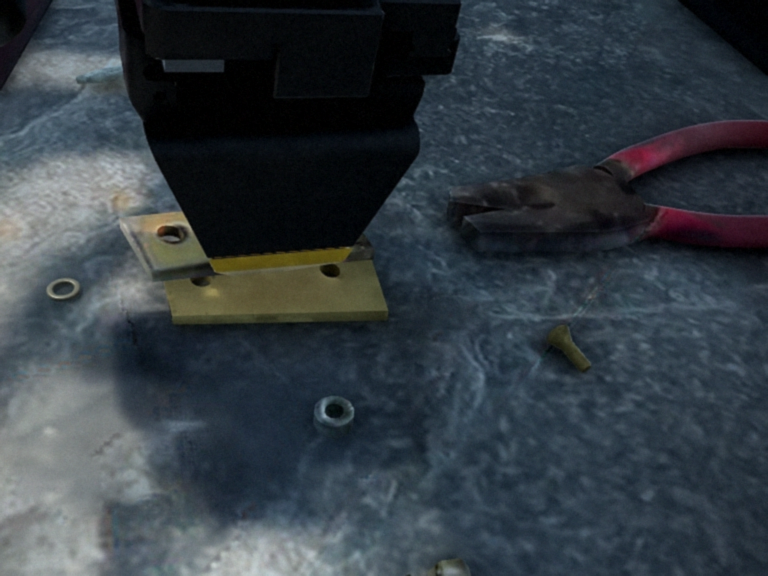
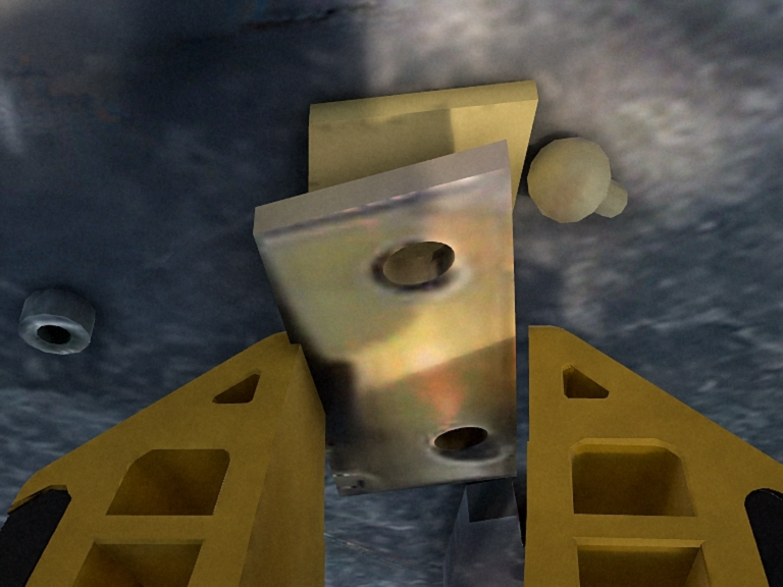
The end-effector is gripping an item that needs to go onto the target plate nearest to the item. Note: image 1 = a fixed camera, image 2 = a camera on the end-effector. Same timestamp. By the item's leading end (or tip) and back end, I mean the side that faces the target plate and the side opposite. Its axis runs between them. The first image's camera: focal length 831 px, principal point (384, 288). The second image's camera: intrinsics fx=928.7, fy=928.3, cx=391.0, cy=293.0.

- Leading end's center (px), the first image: (247, 243)
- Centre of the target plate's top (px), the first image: (272, 283)
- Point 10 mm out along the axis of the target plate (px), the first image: (272, 258)
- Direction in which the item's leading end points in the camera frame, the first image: [-0.11, 0.75, 0.65]
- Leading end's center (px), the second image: (405, 348)
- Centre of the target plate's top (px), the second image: (400, 286)
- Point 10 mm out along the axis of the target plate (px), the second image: (401, 343)
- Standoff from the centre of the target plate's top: 1.59 cm
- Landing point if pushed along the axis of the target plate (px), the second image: (403, 253)
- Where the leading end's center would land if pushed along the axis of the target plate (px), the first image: (248, 283)

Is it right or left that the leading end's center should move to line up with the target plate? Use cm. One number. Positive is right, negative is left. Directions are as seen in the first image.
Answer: 0.72

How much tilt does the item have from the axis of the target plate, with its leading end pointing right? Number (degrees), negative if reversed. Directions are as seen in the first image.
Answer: -1

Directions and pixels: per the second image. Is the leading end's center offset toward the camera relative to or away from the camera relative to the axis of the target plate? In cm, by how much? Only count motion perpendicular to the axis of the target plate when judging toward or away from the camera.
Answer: Toward, 0.72 cm

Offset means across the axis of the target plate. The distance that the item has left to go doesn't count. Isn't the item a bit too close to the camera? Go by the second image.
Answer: Yes
